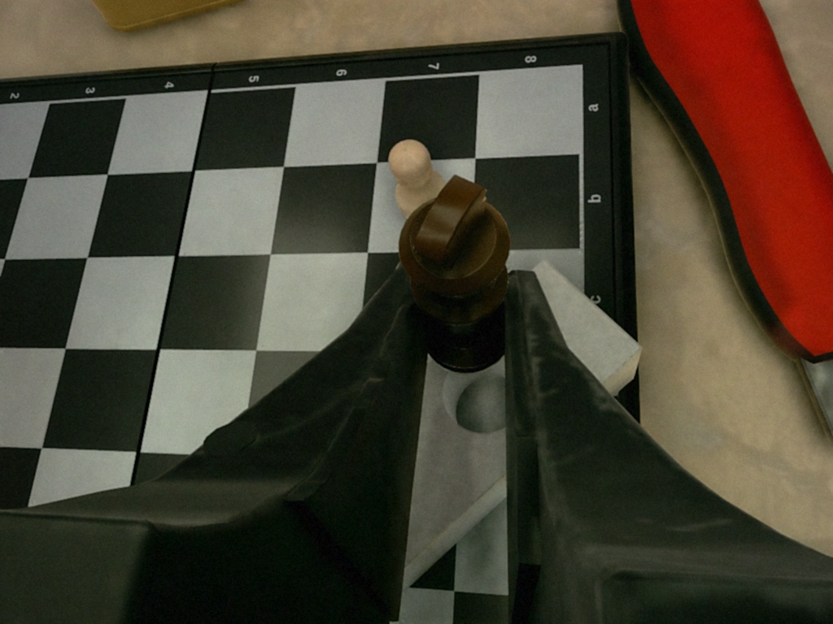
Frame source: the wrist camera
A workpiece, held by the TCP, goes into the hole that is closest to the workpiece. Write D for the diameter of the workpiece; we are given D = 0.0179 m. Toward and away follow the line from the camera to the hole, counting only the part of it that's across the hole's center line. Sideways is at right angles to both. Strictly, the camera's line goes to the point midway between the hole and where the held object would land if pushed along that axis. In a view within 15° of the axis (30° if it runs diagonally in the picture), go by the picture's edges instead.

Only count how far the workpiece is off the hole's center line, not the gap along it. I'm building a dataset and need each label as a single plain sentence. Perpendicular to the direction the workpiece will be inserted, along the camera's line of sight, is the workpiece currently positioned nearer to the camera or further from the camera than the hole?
It is positioned further from the camera.
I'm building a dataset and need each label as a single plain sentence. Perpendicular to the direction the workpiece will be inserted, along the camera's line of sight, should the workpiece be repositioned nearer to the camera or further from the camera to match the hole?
It should be repositioned nearer to the camera.
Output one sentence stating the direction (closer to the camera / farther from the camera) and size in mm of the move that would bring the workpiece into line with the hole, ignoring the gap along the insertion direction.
Move it 5.0 mm closer to the camera.
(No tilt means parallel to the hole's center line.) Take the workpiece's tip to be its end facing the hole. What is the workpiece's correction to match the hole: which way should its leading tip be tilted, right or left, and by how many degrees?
Right, 5 degrees
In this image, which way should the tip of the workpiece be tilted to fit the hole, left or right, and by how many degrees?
Right, 5 degrees
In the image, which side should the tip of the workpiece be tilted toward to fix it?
Right
